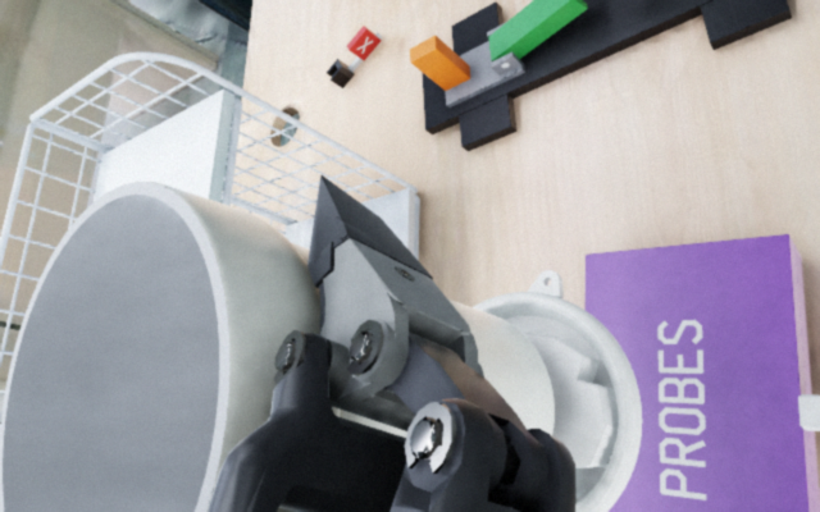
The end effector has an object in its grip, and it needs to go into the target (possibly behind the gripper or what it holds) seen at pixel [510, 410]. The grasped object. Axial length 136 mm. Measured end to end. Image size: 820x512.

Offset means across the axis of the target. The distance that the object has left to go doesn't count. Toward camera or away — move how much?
10 mm toward the camera.
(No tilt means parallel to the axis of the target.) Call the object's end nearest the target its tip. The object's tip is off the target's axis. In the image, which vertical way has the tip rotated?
Up
